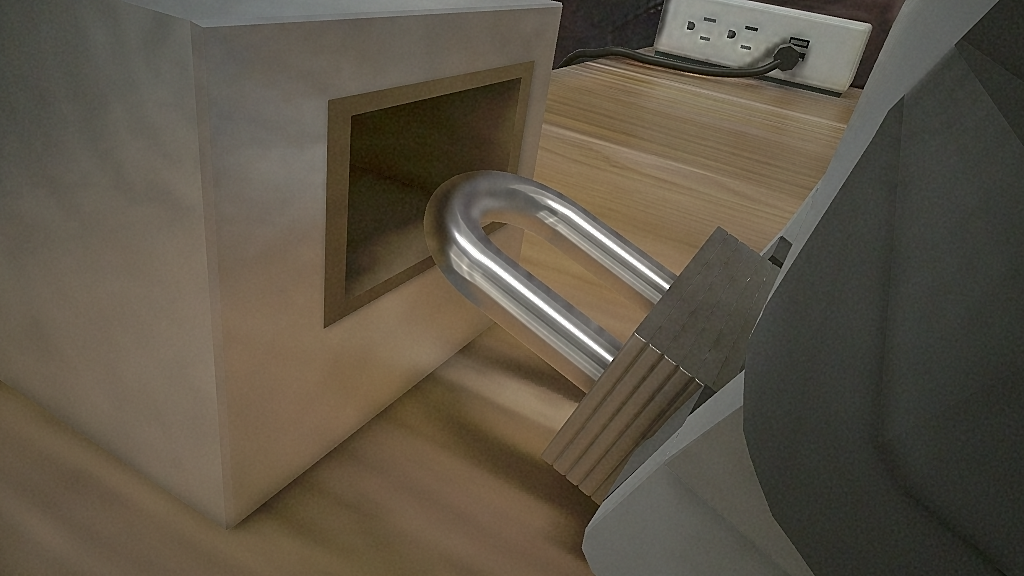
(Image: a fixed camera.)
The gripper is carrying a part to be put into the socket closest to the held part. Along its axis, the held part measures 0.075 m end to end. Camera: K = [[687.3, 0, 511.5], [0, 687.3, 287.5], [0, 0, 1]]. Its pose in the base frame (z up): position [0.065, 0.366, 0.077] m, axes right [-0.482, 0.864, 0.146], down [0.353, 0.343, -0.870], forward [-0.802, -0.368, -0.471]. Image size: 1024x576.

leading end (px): (446, 185)
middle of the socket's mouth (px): (442, 177)
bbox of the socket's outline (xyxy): [344, 76, 521, 302]
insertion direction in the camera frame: [-0.86, -0.34, 0.37]
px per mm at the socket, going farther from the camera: 3.2
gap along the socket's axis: 1.8 mm
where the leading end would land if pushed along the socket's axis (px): (436, 182)
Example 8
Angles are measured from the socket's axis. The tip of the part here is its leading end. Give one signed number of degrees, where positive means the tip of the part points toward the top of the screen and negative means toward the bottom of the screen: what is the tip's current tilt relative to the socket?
17
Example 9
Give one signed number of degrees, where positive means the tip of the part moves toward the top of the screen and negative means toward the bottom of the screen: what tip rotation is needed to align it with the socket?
-17
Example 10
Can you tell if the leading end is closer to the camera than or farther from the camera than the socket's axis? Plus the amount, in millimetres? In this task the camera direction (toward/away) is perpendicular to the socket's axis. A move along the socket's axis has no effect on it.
1.3 mm closer
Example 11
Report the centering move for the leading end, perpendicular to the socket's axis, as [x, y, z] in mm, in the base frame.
[-1.6, 0.0, 0.3]
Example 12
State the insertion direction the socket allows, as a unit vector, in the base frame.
[0.00, -1.00, 0.00]
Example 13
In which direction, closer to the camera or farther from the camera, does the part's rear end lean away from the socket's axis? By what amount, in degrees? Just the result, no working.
8° farther
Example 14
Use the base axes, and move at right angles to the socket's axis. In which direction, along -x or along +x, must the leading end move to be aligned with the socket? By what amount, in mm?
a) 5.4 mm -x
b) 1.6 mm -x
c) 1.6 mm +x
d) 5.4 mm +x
b
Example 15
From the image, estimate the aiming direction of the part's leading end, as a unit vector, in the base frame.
[0.01, -0.95, 0.32]
